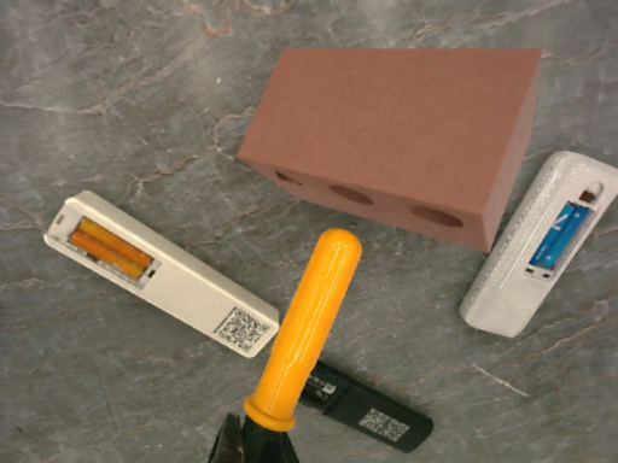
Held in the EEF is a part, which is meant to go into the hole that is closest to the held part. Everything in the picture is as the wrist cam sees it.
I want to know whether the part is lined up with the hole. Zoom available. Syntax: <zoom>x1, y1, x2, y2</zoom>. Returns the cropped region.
<zoom>220, 150, 500, 430</zoom>
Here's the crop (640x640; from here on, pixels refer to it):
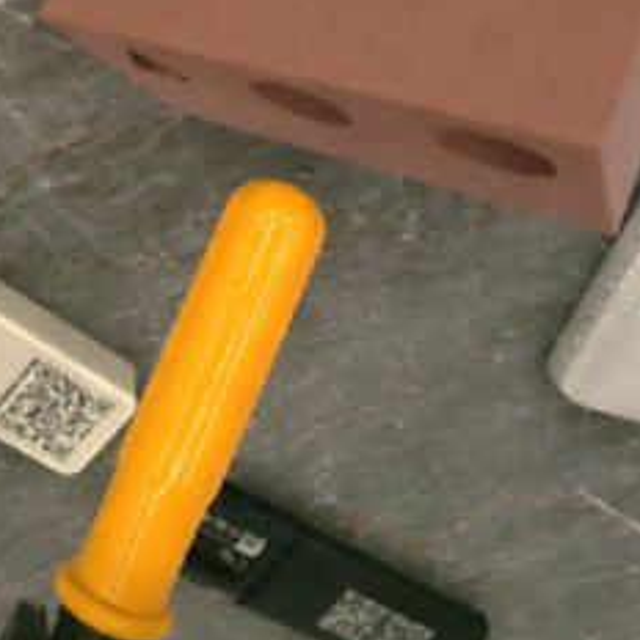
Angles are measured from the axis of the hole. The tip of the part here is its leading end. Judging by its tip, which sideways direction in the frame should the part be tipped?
Left
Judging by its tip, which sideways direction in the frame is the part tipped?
Right
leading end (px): [290, 186]
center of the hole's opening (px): [300, 103]
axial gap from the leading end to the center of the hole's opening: 13.1 mm
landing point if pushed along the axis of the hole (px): [318, 113]
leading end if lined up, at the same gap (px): [271, 176]
